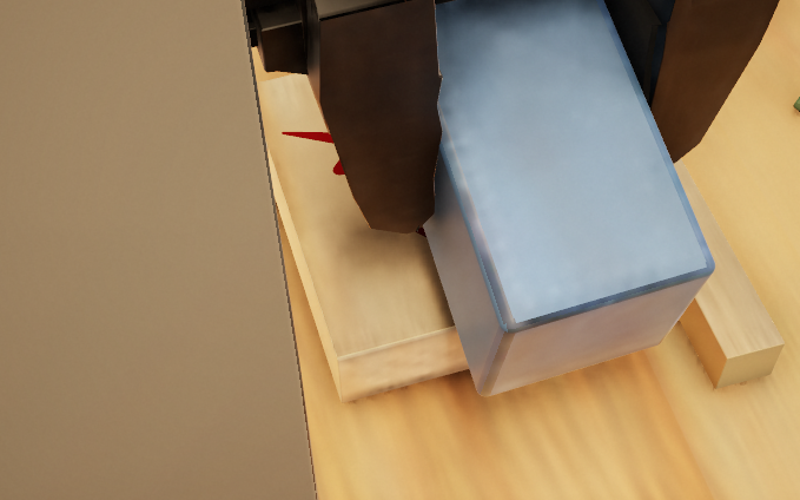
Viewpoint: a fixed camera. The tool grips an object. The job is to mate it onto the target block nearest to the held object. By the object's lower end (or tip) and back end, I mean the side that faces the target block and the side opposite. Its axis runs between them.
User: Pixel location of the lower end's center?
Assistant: (507, 194)
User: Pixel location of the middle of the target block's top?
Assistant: (369, 189)
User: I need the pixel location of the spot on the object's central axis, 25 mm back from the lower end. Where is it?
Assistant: (535, 123)
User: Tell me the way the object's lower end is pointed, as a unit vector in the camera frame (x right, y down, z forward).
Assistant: [-0.04, 0.37, 0.93]
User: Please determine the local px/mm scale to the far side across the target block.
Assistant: 4.7
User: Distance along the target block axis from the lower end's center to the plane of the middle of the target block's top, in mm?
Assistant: 10.9 mm
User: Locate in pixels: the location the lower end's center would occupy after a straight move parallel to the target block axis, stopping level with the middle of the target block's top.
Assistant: (502, 234)
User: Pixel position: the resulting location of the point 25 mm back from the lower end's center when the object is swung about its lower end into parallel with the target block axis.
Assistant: (518, 87)
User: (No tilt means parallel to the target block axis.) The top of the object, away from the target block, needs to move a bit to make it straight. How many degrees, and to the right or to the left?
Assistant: 5° to the left
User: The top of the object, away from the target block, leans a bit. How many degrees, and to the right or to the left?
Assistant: 5° to the right
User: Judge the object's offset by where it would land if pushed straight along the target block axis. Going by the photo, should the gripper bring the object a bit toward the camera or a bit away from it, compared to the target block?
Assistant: A bit away from the camera, 8.5 mm.
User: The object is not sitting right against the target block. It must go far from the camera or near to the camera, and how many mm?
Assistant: Far from the camera, by 8.5 mm.
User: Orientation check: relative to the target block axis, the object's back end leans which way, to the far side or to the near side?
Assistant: near side
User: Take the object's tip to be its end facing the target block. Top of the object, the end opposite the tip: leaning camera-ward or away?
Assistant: Camera-ward
